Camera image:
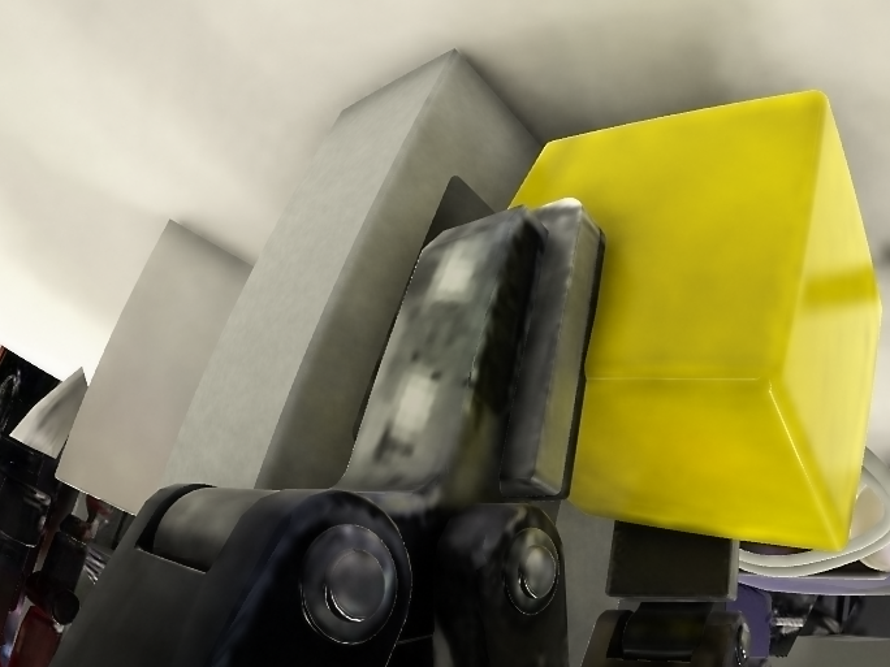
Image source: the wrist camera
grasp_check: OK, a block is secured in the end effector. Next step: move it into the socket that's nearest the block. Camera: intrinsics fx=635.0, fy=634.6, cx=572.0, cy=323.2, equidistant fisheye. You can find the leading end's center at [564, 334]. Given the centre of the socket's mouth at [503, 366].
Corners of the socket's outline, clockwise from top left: [453, 171], [601, 319], [552, 538], [348, 439]
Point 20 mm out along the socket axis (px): [596, 357]
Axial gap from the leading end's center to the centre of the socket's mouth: 10.3 mm
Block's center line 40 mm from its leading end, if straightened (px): [784, 307]
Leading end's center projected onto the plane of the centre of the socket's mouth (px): [519, 339]
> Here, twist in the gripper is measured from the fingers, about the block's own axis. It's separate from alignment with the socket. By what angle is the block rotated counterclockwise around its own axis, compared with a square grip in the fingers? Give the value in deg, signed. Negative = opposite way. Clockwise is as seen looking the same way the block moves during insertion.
-6
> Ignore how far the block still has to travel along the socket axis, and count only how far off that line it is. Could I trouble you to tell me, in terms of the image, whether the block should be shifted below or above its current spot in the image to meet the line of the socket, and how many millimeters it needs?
Below, 4.5 mm
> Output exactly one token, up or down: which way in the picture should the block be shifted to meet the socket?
down
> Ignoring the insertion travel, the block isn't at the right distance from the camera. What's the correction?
Bring it closer to the camera.
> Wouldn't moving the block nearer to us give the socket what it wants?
Yes
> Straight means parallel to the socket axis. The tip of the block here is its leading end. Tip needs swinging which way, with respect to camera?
Toward the camera.
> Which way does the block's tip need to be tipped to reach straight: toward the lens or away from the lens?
Toward the lens, by 2°.
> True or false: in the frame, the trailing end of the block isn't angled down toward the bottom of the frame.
False
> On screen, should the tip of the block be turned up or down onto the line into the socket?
down
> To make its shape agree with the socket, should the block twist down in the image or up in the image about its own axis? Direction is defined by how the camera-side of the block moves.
Down
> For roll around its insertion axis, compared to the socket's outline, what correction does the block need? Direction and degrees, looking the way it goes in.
Counterclockwise 7°
